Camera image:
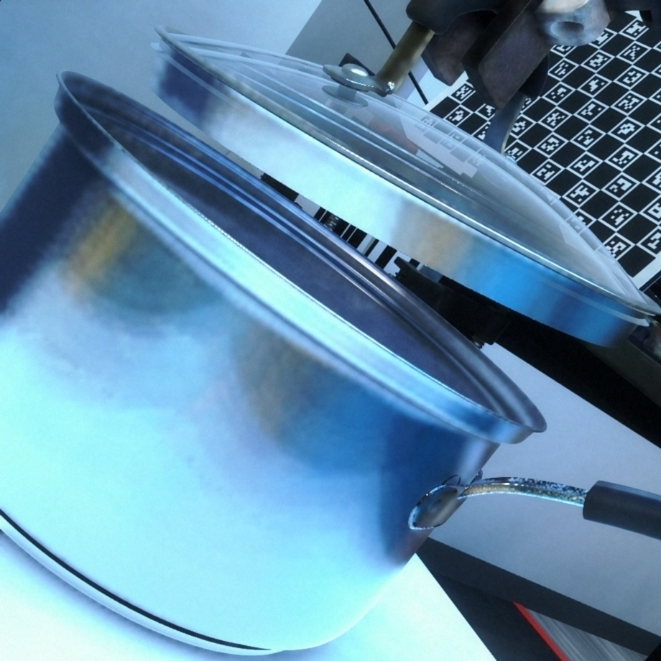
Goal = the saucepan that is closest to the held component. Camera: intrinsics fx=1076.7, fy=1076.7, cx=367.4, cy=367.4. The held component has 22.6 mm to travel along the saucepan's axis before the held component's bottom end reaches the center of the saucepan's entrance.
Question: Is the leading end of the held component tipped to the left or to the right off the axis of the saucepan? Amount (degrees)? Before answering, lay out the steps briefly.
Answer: Leading end at [389, 212]
50 mm back along its center line: [472, 60]
If it were straight, that would be at [490, 73]
The difference has a component of 21.9 px to the left
At about 3.44 px/mm, that's 21.9 / 3.44 = 6.4 mm
Its back end leans asin(6.4 / 50) = 7° that way, so its leading end points to the right
So: 7° right
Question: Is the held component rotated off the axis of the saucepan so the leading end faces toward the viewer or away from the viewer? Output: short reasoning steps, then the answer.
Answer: If it were straight, the held component would be seen about 88° from end-on
It's seen about 85° from end-on
Its back end leans 88 - 85 = 3° toward the viewer, so its leading end points away from the viewer
So: Away
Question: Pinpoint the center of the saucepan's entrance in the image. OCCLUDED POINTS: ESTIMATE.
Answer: [314, 249]
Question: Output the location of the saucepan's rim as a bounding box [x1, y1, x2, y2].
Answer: [63, 76, 541, 426]
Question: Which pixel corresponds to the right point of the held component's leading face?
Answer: [615, 338]
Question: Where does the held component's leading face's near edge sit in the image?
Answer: [377, 242]
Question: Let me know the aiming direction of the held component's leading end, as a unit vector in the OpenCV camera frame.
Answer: [-0.48, 0.85, 0.23]
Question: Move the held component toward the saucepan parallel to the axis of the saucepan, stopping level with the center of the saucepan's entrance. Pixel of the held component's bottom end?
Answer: [345, 272]
